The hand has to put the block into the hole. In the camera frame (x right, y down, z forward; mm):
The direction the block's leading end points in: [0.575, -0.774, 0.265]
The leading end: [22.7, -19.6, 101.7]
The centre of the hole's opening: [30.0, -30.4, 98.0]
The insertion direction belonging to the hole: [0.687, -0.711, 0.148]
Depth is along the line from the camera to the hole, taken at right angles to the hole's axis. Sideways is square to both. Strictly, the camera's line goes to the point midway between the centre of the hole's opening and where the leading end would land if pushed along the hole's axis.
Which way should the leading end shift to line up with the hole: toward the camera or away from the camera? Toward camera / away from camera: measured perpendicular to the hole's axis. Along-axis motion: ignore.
toward
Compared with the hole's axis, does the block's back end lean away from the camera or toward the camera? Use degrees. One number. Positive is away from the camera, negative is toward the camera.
-7
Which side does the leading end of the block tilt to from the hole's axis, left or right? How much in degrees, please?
7 degrees left
